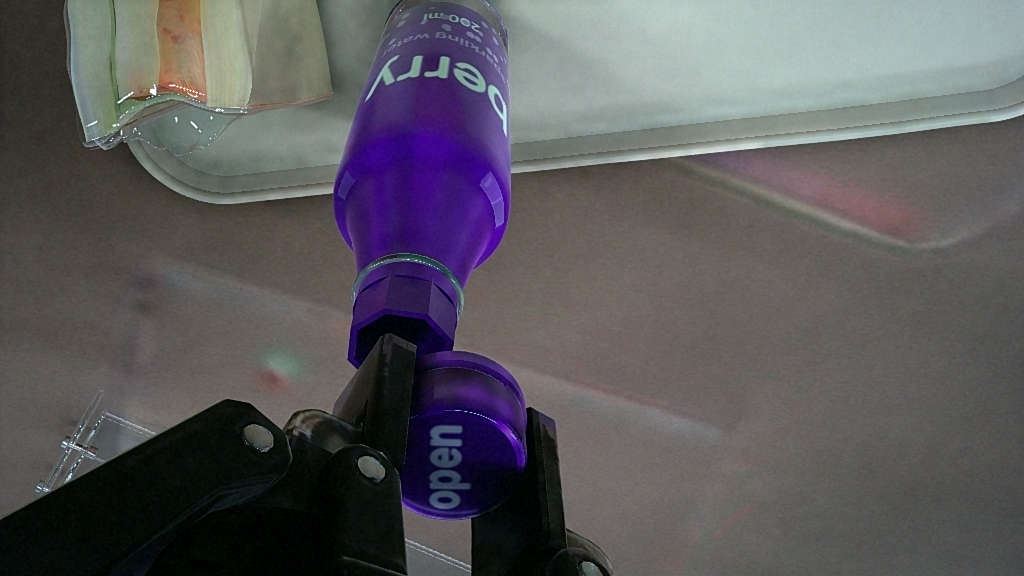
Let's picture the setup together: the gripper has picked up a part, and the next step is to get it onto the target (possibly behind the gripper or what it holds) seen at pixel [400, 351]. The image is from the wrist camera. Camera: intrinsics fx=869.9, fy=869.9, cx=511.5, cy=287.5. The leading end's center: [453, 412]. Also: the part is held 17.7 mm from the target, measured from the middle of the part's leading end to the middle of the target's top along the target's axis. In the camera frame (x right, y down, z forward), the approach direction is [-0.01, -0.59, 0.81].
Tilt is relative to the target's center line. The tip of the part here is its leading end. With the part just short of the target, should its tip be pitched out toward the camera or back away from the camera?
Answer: Out toward the camera

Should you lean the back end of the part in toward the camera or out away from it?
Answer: away

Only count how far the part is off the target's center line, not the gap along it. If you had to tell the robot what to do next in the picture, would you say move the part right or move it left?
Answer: I'd say move it left.

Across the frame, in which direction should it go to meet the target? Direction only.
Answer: left

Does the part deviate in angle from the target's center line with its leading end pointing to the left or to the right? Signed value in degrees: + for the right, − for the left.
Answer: -1

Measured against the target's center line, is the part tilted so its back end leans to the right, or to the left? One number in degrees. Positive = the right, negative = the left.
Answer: 1

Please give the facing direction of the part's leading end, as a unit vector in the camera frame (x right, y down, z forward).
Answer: [-0.04, -0.46, 0.89]

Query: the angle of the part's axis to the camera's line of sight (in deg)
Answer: 36

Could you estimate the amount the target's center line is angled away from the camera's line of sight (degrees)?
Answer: 41

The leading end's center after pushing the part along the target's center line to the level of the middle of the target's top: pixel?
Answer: [457, 354]

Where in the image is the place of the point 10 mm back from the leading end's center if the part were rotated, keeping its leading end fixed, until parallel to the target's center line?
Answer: [451, 448]

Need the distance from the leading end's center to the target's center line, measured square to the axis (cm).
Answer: 1.25

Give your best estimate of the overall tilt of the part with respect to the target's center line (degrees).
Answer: 9
